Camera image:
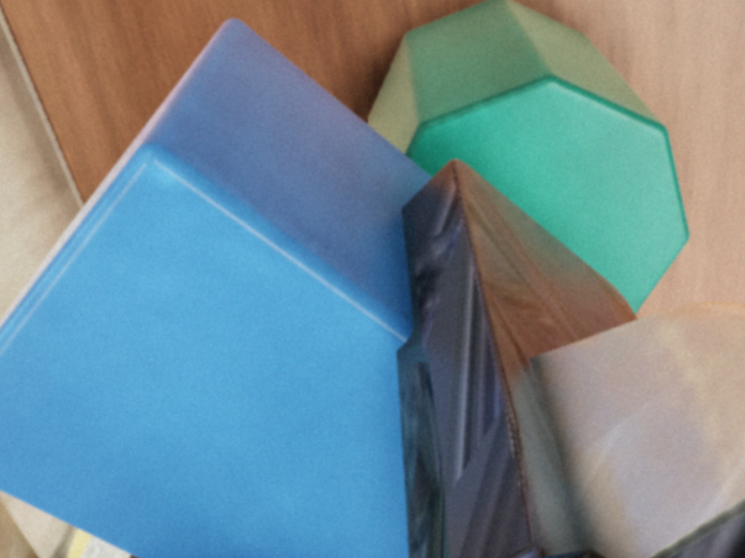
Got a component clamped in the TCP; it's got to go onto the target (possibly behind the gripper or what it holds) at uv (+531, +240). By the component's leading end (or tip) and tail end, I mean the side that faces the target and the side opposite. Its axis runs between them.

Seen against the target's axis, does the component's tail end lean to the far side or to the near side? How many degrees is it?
0 deg
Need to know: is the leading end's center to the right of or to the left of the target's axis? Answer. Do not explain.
left
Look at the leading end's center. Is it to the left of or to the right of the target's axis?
left
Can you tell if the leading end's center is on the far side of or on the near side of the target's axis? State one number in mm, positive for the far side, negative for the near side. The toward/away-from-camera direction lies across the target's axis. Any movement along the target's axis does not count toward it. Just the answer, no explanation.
-5.0
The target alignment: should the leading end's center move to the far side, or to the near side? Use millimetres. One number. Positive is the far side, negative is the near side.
5.0
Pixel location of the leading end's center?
(387, 309)
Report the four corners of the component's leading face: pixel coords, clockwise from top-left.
(233, 9), (674, 372), (489, 509), (59, 238)
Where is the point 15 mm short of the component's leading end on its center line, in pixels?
(389, 407)
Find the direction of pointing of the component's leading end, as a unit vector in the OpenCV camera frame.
[-0.02, -0.52, 0.85]
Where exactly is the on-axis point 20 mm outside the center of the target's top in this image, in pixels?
(567, 338)
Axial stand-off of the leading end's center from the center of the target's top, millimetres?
16.0 mm
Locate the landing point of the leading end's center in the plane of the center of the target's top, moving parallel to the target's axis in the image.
(384, 234)
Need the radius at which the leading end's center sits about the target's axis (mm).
18.2 mm
